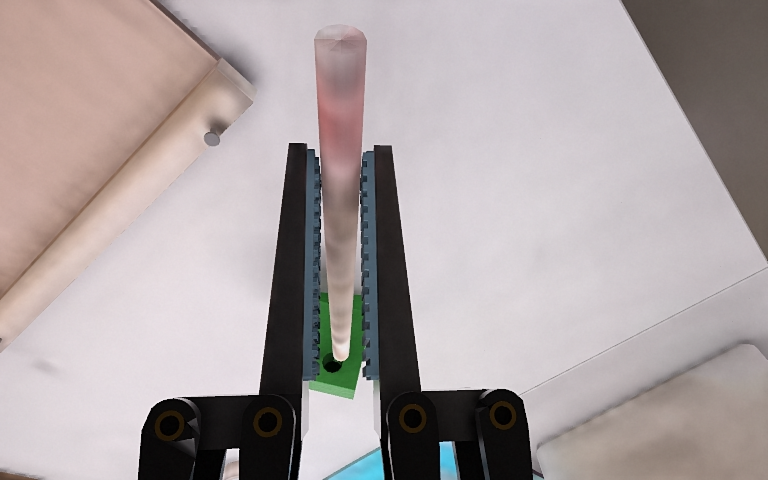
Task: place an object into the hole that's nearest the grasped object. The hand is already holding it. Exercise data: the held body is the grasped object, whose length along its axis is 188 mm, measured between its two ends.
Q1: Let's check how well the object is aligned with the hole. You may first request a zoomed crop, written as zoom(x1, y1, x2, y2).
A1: zoom(310, 320, 410, 420)
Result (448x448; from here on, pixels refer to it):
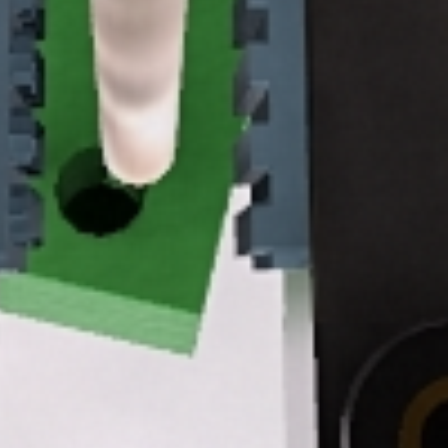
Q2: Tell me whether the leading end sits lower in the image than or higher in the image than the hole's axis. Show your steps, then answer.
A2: Leading end at (138, 150), hole at (100, 190)
Gap along the axis ≈ 7.6 mm
Pushed straight in, it lands at (138, 165)
Its miss has a component of 25.6 px up in the image
Scale that way ≈ 8.24 px/mm
Offset = 25.6 / 8.24 = 3.1 mm
So: Higher
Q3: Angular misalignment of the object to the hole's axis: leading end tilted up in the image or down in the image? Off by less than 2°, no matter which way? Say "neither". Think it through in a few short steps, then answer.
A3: Leading end at (138, 150)
30 mm back along its center line: (138, 51)
If it were straight, that would be at (142, 81)
The difference has a component of 30.6 px up in the image
At about 9.14 px/mm, that's 30.6 / 9.14 = 3.3 mm
Its rear end leans asin(3.3 / 30) = 6° that way, so its leading end points down in the image
So: Down
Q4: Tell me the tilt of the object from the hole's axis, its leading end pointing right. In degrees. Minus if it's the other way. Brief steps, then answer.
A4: Leading end at (138, 150)
30 mm back along its center line: (138, 51)
If it were straight, that would be at (142, 81)
The difference has a component of 4.4 px left
At about 9.35 px/mm, that's 4.4 / 9.35 = 0.5 mm
Its rear end leans asin(0.5 / 30) = 1° that way, so its leading end points right
So: 1
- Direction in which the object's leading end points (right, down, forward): [-0.07, 0.55, 0.83]
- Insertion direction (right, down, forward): [-0.09, 0.45, 0.89]
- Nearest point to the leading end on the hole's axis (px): (100, 175)
